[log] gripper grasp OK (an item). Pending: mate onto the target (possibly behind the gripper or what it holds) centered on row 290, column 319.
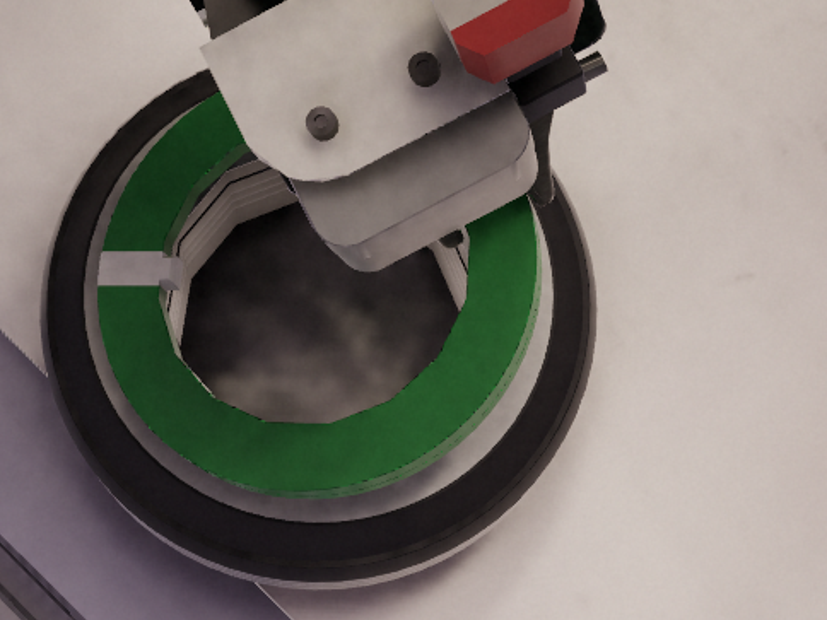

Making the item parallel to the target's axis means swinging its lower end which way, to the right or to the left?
left
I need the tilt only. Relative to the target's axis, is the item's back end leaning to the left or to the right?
left
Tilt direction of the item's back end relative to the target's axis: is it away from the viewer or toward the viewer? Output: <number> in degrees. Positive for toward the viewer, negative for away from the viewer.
-3
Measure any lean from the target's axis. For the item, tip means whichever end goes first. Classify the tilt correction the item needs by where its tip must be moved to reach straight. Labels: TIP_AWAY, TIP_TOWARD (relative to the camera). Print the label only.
TIP_AWAY
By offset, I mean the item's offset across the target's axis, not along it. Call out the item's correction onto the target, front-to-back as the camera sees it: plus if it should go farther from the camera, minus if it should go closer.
+2.8 mm
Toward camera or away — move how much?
2.8 mm away from the camera.
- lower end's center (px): (321, 281)
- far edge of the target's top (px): (312, 64)
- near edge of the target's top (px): (326, 530)
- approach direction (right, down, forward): [-0.03, 0.23, 0.97]
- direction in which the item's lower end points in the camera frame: [0.21, 0.26, 0.94]
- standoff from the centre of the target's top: 0.0180 m
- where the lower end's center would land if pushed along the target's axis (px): (322, 299)
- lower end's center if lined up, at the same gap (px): (318, 272)
